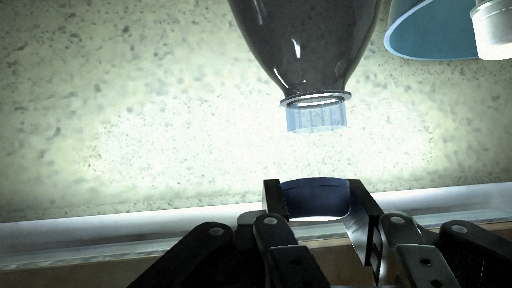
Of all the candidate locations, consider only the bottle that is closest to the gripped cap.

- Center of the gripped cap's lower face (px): (312, 184)
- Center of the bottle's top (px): (317, 130)
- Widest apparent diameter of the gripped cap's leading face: 72 px
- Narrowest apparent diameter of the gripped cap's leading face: 13 px
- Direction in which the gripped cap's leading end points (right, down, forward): [-0.03, -0.96, 0.29]
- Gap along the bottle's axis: 23.9 mm
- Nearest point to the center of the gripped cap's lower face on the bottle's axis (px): (322, 183)
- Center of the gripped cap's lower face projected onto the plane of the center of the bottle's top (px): (307, 131)
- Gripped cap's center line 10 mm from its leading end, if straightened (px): (314, 206)
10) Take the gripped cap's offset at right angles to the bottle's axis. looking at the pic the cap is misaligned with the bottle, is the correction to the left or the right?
to the right
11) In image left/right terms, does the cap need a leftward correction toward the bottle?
No
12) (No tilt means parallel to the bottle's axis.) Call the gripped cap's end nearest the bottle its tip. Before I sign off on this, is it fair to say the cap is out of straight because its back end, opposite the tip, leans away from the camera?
No
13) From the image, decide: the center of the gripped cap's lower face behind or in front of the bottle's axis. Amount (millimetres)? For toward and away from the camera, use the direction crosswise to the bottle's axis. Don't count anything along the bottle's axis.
Can't tell exactly from this view: somewhere between 11.0 mm in front and 7.0 mm behind. A closer look or another angle would help.
